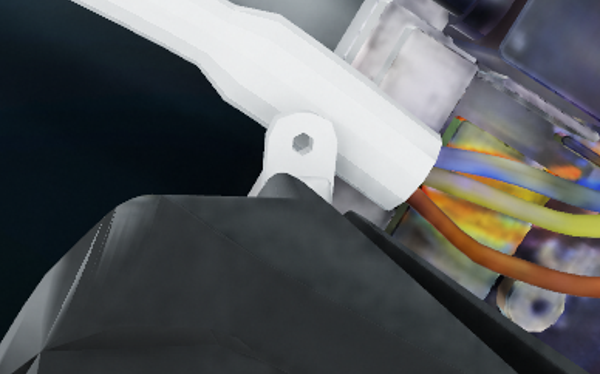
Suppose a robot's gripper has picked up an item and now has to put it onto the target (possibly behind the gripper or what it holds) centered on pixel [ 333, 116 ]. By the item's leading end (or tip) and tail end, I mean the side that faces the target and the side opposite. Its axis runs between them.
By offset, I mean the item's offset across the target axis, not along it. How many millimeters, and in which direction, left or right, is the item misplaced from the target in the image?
4.8 mm, left
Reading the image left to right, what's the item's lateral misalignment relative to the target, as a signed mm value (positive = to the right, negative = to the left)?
-4.8 mm
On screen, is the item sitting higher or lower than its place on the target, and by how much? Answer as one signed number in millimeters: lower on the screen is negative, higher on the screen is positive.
-9.3 mm
